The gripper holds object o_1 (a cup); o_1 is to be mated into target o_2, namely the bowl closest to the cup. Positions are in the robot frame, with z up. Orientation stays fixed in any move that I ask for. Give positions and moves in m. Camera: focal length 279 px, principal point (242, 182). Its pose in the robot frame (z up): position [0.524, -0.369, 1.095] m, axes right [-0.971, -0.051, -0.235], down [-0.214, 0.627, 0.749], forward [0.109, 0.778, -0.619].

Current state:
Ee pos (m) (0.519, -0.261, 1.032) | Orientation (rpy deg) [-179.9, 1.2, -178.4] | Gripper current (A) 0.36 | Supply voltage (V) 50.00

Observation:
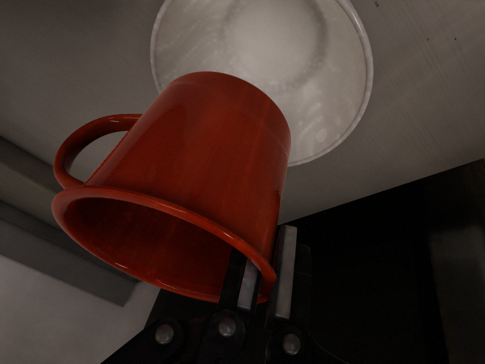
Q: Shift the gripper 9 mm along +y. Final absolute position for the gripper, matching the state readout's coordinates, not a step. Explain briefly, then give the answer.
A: Now at (0.519, -0.261, 1.032)
Move by (0.000, 0.009, 0.000)
x: 0.519 + 0.000 = 0.519
y: -0.261 + 0.009 = -0.252
z: 1.032 + 0.000 = 1.032
Answer: (0.519, -0.252, 1.032)
